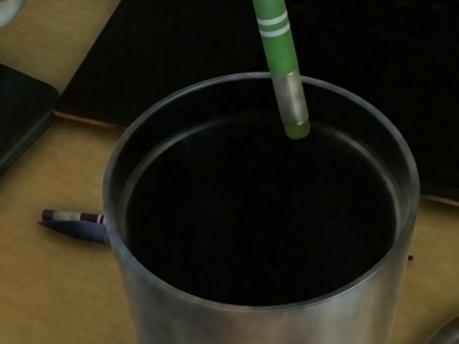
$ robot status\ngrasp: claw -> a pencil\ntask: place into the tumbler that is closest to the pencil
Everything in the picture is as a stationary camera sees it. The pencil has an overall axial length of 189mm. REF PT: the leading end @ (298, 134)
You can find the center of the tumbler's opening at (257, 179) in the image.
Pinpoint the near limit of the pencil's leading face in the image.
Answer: (298, 141)
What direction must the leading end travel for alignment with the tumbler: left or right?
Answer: Left
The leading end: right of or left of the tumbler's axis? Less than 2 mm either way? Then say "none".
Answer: Right
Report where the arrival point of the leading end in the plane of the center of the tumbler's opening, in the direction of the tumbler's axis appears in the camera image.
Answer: (298, 151)
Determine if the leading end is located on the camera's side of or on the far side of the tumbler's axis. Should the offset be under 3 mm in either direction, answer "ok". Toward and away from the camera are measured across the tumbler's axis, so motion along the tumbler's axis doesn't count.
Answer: Far side
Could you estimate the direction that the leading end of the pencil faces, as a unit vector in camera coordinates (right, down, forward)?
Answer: [0.28, 0.75, 0.60]
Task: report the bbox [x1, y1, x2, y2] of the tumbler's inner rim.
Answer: [108, 76, 412, 303]
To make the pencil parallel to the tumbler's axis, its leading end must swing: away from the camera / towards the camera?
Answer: Away
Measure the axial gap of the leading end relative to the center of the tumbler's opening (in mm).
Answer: 6.3 mm
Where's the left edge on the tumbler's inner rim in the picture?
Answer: (108, 179)
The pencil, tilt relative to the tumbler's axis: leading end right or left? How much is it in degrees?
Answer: Right, 11°
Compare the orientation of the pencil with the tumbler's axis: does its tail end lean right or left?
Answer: Left
